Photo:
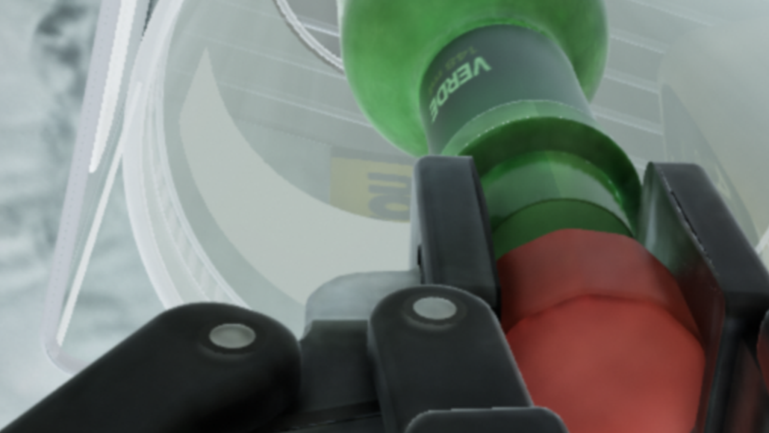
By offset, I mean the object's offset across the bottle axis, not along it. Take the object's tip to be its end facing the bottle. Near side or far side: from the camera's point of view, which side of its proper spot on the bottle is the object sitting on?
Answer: Near side
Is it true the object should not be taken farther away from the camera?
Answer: No
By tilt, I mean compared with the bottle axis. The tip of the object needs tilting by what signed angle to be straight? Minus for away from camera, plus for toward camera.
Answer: +2°
